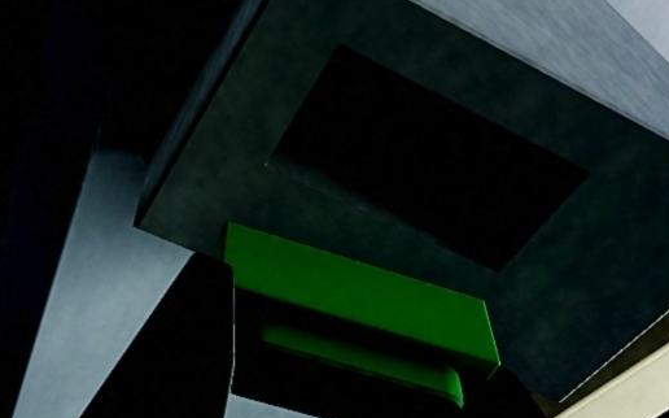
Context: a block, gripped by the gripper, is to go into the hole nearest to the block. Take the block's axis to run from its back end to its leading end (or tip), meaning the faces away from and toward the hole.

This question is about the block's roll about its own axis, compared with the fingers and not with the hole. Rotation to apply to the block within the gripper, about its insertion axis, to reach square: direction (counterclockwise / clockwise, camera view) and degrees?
clockwise, 6°
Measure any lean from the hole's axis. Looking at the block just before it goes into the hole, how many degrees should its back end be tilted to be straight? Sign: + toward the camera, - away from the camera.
+2°
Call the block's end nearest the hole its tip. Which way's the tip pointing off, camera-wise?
Toward the camera.
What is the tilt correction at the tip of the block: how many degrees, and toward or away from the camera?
2° away from the camera
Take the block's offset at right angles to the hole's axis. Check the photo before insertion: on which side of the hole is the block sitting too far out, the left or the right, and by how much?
The left, 11.4 mm
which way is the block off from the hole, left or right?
left
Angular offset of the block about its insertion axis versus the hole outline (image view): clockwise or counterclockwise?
counterclockwise
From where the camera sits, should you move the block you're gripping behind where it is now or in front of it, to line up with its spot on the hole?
In front
